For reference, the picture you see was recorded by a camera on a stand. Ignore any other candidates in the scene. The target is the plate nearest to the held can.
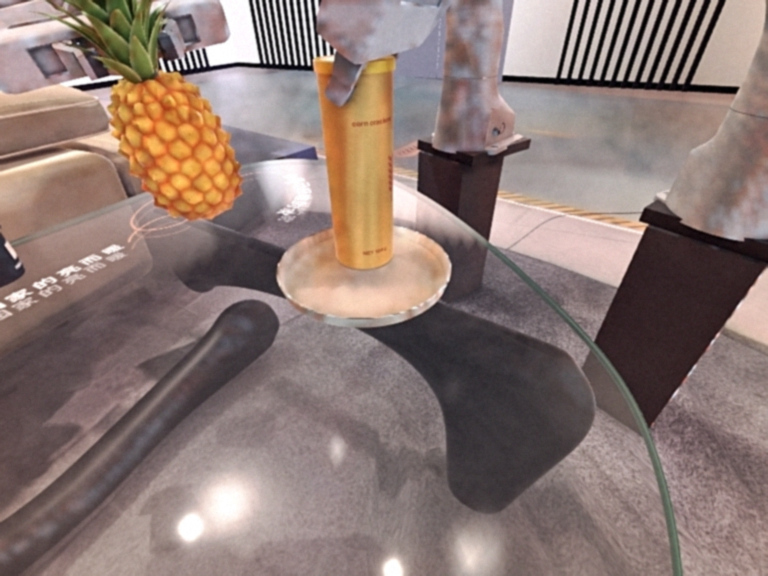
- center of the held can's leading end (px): [365, 255]
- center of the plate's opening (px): [363, 262]
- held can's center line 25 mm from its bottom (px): [363, 236]
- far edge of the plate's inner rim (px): [361, 224]
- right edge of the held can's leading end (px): [393, 253]
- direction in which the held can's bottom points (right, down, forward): [0.02, 0.81, 0.59]
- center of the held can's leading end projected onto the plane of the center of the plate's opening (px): [365, 255]
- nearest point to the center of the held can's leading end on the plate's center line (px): [363, 261]
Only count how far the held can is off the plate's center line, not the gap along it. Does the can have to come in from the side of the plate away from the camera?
Yes
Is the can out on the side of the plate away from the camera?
Yes
